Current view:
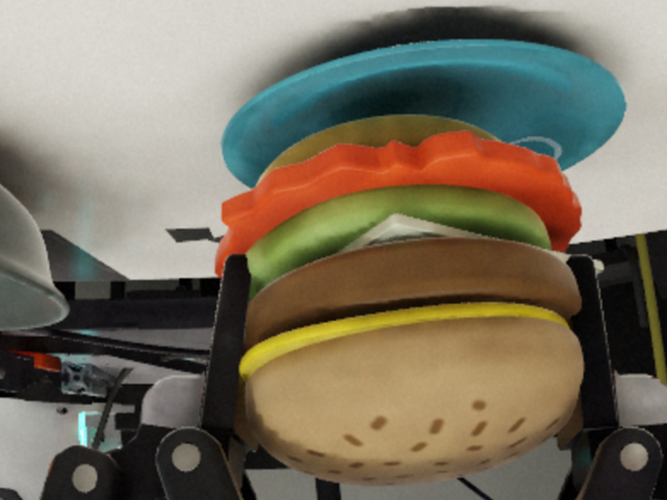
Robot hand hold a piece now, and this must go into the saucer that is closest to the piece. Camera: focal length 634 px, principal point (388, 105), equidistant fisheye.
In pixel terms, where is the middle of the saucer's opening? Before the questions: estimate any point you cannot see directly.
(430, 150)
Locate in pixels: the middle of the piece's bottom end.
(387, 191)
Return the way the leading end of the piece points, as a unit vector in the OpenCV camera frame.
[-0.11, -0.75, 0.65]
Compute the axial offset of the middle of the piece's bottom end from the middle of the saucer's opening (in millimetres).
10
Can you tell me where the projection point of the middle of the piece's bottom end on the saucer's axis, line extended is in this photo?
(436, 190)
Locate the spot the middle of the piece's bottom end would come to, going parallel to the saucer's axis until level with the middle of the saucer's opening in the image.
(383, 150)
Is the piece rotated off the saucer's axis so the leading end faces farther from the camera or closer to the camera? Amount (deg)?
15° farther
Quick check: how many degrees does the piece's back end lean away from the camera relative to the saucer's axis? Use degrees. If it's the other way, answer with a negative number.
-15
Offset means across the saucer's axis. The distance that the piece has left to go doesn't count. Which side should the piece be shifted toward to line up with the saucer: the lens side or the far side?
the far side
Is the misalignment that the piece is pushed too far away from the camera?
No
